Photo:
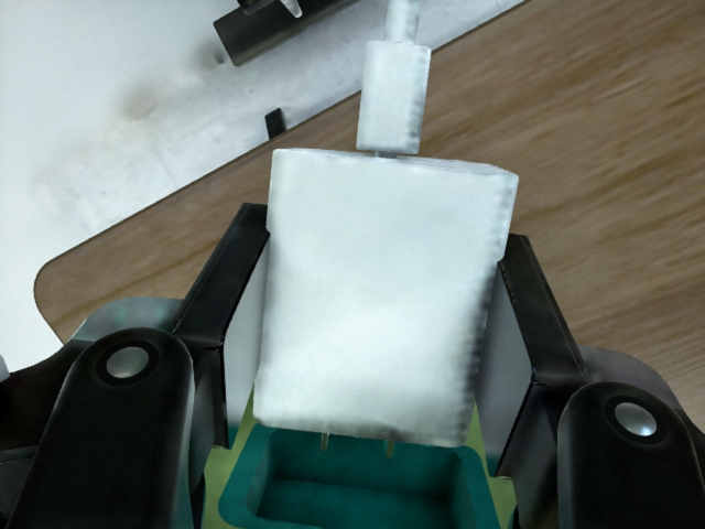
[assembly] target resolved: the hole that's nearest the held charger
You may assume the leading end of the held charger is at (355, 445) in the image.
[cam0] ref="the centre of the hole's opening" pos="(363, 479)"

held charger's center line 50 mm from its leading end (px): (387, 194)
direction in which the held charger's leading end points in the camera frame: [-0.11, 0.97, 0.24]
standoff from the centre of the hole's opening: 6 mm
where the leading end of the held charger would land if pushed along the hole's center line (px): (352, 472)
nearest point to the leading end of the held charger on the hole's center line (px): (367, 453)
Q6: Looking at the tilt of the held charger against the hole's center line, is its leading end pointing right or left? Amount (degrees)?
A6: right, 1°
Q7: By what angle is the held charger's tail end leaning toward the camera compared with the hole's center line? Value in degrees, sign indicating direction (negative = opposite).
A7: -4
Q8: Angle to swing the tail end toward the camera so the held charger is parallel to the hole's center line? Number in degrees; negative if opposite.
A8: 4
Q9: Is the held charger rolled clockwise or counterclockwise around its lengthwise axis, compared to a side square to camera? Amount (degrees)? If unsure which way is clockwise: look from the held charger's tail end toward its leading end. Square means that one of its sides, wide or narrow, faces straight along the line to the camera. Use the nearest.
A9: counterclockwise, 4°
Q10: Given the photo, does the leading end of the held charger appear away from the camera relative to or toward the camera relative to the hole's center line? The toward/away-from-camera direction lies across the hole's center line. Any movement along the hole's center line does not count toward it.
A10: away
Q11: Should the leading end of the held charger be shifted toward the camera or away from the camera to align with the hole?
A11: toward
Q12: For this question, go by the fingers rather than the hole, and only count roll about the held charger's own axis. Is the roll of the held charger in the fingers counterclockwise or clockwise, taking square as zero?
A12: counterclockwise
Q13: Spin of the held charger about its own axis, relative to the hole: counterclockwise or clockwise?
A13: counterclockwise
